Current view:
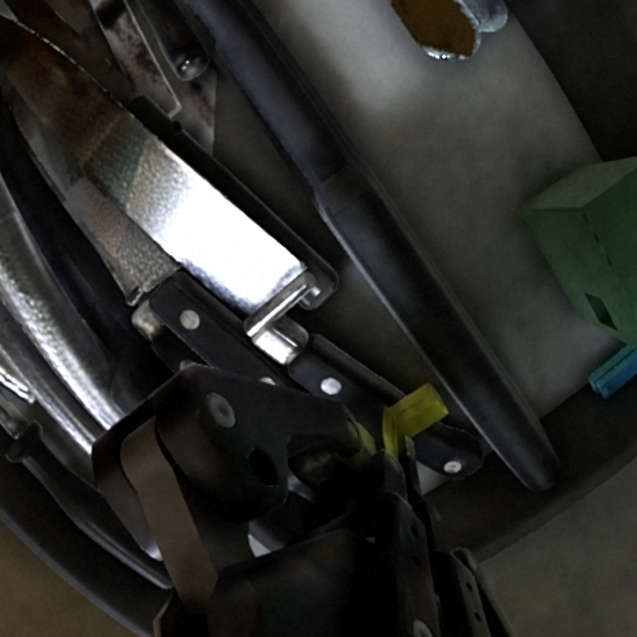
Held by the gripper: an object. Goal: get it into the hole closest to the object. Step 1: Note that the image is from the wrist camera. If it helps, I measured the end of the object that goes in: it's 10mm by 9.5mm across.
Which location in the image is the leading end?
[439, 397]
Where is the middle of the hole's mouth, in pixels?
[600, 311]
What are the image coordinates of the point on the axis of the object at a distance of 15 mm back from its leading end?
[403, 420]
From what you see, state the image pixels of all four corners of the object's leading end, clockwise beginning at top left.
[428, 380], [440, 394], [449, 413], [438, 400]
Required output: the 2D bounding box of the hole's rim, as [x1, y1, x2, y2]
[583, 291, 618, 331]
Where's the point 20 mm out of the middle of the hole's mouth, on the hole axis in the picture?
[557, 343]
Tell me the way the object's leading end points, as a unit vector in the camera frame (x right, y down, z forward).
[0.83, -0.56, -0.03]
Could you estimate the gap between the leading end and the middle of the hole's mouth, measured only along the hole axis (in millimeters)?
65.5 mm
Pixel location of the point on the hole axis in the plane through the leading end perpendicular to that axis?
[453, 416]
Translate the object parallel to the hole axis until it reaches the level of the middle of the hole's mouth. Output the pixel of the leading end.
[590, 290]
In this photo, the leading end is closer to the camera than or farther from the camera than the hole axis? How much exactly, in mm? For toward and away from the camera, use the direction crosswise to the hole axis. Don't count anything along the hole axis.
Closer, 4.8 mm
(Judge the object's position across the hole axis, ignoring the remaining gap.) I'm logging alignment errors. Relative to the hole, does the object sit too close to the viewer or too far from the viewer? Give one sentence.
It sits too close to the viewer.
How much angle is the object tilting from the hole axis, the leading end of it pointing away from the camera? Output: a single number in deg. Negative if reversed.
0
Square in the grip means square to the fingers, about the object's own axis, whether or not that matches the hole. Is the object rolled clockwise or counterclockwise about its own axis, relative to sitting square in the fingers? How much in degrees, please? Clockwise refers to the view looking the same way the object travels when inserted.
Clockwise, 23°
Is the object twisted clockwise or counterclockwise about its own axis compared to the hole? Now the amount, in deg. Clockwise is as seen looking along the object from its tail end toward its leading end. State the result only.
Clockwise, 24°
